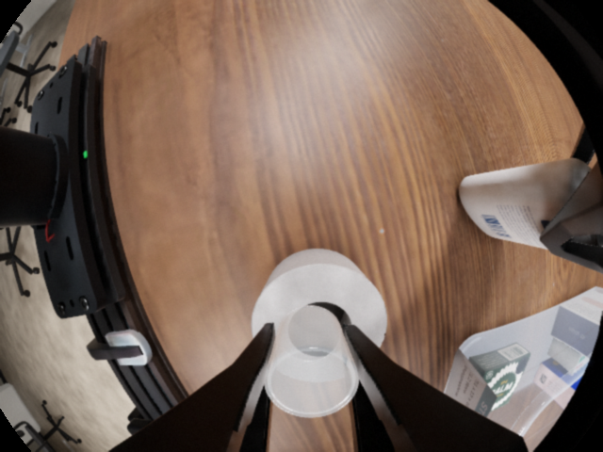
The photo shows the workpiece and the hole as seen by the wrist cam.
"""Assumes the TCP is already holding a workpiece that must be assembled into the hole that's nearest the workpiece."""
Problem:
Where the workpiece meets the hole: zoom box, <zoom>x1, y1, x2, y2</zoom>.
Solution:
<zoom>230, 250, 420, 440</zoom>
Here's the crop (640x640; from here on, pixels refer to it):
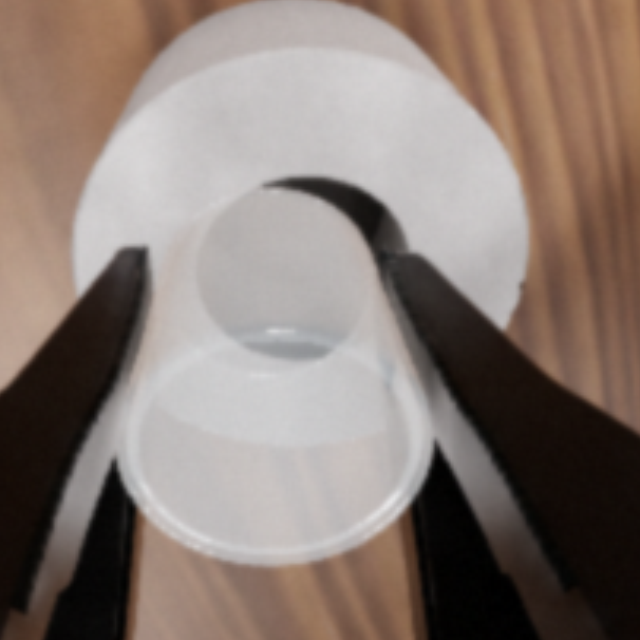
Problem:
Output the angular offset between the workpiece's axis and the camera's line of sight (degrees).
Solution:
24
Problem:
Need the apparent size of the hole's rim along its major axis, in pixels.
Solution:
215
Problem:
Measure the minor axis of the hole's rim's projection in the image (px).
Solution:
182
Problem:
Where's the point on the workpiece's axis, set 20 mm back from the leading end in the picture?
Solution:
(271, 354)
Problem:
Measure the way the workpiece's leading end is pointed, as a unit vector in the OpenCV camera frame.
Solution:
[0.02, 0.03, 1.00]
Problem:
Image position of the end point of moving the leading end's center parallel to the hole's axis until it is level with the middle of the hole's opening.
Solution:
(267, 274)
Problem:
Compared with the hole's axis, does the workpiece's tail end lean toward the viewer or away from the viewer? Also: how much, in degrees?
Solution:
6° toward
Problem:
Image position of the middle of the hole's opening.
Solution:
(303, 274)
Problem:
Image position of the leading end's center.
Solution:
(268, 286)
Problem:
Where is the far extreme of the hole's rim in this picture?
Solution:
(309, 359)
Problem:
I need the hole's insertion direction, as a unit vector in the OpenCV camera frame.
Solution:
[0.02, -0.07, 1.00]
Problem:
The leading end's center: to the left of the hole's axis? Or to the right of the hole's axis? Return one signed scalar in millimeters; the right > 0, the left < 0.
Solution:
-5.1
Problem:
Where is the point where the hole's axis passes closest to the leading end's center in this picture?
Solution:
(305, 286)
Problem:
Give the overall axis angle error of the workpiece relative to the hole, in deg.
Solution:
6
